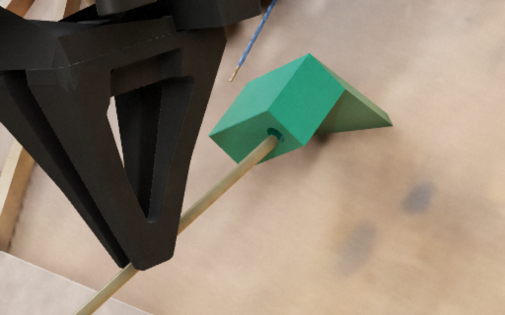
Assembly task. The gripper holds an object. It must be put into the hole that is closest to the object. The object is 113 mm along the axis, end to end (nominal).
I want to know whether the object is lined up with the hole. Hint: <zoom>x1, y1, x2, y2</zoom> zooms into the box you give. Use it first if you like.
<zoom>220, 120, 330, 230</zoom>
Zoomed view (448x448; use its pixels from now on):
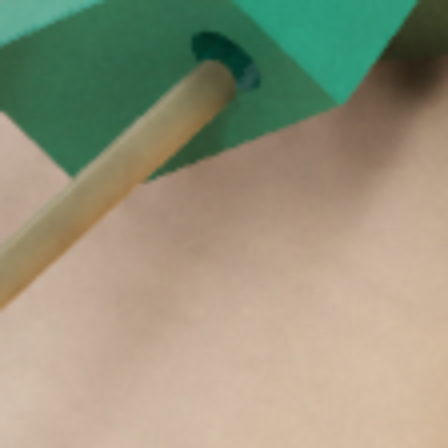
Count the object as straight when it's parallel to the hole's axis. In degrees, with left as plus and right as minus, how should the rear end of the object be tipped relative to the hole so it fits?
-9°
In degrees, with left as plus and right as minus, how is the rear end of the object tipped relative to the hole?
+9°
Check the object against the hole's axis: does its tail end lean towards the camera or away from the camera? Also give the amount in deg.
Towards, 7°
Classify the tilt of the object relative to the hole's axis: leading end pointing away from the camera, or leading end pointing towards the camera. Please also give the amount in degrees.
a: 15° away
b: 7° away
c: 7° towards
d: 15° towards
b
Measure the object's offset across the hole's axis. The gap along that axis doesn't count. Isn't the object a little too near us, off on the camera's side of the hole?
No
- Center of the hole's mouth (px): (225, 61)
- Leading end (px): (221, 76)
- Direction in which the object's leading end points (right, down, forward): [0.61, -0.56, 0.56]
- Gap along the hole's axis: 0.5 mm
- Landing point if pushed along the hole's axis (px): (224, 72)
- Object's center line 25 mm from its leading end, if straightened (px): (68, 286)
